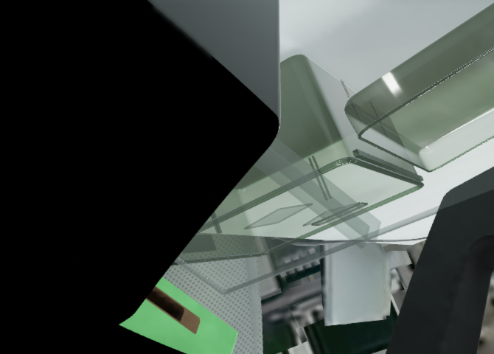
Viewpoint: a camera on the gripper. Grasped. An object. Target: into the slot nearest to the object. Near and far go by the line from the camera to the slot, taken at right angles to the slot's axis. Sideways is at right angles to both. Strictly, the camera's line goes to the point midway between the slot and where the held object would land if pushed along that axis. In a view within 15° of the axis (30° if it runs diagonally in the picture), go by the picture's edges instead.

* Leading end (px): (148, 241)
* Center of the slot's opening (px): (110, 264)
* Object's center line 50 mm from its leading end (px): (263, 168)
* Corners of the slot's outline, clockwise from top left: (35, 201), (184, 308), (179, 321), (27, 213)
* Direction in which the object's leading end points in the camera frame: [-0.52, 0.36, 0.78]
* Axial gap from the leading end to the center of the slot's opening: 19.3 mm
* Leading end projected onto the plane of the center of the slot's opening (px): (110, 265)
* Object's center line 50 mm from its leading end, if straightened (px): (286, 153)

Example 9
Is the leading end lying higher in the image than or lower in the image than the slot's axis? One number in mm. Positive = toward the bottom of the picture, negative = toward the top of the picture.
0.3

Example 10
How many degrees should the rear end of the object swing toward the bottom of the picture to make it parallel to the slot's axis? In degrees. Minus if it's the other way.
0

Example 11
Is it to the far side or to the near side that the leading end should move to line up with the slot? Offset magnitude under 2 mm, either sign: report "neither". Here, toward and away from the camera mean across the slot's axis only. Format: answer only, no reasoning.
neither

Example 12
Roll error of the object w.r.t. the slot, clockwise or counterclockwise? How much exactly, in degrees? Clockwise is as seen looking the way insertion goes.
0 degrees

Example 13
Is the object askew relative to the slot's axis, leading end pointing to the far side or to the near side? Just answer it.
Far side

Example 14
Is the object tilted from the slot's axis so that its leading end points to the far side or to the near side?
Far side
